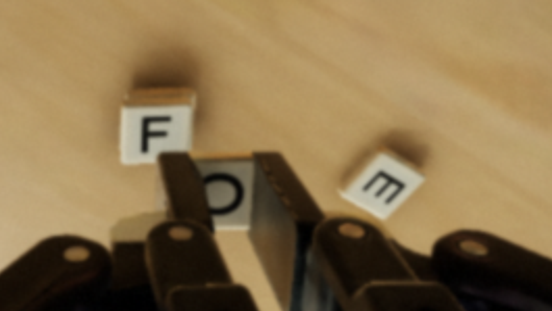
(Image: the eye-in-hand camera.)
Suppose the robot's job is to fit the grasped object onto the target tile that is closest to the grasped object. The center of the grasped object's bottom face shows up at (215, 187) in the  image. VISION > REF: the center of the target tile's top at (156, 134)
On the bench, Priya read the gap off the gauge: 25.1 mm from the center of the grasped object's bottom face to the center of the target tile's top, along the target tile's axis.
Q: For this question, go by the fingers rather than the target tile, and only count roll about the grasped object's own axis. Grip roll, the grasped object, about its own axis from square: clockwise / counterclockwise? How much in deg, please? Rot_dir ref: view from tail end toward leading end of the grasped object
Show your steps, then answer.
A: Across its leading end, its midline runs from (175, 187) to (254, 186)
Square in the fingers, that would run from (175, 187) to (254, 186)
So it's rolled about 0°
=> 0 degrees
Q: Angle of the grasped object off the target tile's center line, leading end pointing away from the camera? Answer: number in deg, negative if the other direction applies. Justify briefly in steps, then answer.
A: If it were straight, the grasped object would be seen about 38° from end-on
It's seen about 27° from end-on
Its tail end leans 38 - 27 = 11° closer to the camera, so its leading end points farther from the camera
=> 11
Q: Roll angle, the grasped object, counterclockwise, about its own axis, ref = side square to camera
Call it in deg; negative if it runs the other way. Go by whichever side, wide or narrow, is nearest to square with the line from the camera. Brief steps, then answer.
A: Across its leading end, its midline runs from (175, 187) to (254, 186)
Square to the camera, that would run from (178, 202) to (252, 171)
So it's rolled about 24° clockwise
=> -24
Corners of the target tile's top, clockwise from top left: (122, 104), (194, 102), (189, 163), (120, 165)
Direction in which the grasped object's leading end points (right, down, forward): [-0.02, -0.33, 0.94]
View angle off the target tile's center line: 33 degrees
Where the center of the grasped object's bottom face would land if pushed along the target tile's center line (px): (194, 131)
